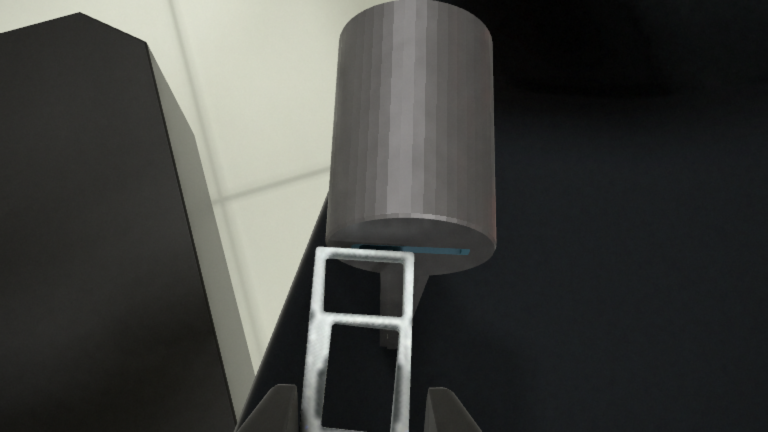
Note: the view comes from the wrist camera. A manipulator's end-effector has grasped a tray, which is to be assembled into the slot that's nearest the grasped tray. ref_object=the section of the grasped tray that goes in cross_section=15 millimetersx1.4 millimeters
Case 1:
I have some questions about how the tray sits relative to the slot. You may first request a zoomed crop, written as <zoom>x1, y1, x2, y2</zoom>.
<zoom>200, 82, 550, 432</zoom>
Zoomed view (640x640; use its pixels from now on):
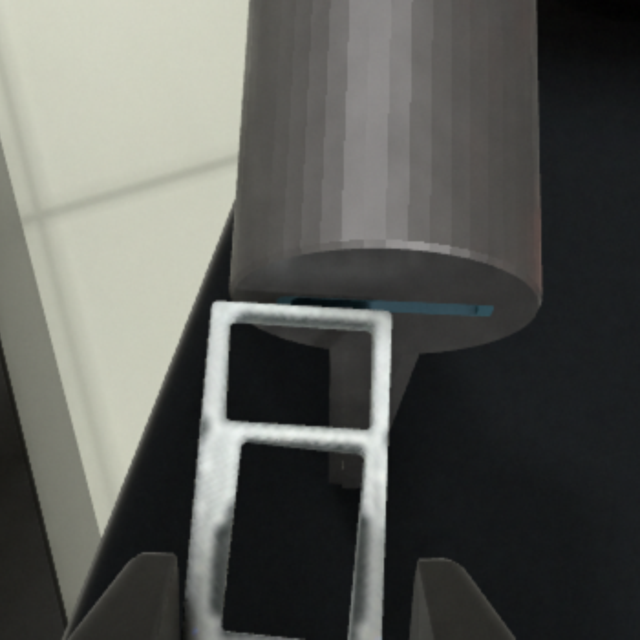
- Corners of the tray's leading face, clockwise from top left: (211, 297), (391, 310), (389, 314), (211, 301)
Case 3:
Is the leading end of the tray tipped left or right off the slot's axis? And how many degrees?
0.0 degrees
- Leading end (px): (302, 306)
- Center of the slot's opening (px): (384, 306)
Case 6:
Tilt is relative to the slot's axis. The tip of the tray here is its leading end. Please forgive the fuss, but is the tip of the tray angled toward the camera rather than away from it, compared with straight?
Yes
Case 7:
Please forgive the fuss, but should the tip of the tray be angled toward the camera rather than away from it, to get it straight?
No
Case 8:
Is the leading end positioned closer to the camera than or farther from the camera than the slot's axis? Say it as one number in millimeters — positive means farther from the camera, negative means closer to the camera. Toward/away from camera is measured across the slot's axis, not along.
-5
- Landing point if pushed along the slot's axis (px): (303, 281)
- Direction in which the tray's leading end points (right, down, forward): [0.04, -0.93, 0.35]
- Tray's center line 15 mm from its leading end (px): (293, 489)
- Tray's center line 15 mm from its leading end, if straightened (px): (293, 488)
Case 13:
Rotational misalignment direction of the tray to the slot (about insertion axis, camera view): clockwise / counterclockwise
clockwise
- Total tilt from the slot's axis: 1.7 degrees
